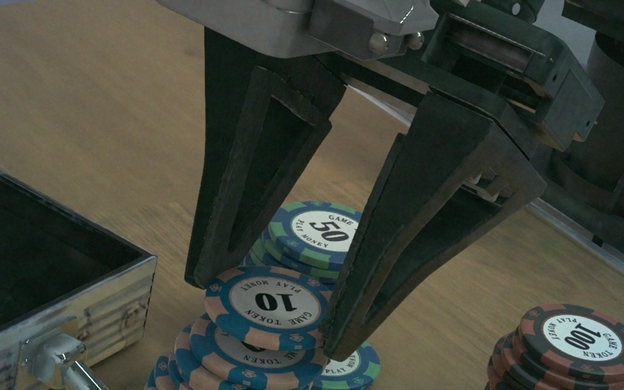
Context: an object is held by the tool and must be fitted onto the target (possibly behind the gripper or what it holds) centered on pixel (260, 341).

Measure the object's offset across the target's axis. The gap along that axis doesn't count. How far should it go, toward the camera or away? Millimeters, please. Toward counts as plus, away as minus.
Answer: +3 mm

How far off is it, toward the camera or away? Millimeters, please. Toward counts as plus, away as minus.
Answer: -3 mm

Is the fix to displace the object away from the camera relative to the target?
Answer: No

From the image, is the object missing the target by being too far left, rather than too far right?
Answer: No

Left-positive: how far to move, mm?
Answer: 2 mm
